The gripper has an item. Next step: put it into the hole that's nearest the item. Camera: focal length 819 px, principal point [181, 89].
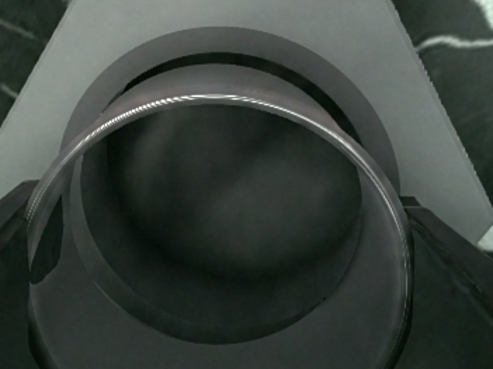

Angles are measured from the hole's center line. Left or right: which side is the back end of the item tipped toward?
Right
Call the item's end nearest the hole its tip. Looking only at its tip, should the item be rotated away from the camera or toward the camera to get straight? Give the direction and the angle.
Toward the camera, 6.1°
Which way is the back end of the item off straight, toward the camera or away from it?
Toward the camera, by 6.1°.
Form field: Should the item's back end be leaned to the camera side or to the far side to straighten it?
The back end should be leaned 6.1° to the far side.
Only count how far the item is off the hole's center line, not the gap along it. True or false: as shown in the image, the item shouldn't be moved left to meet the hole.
True
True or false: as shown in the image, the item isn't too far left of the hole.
False
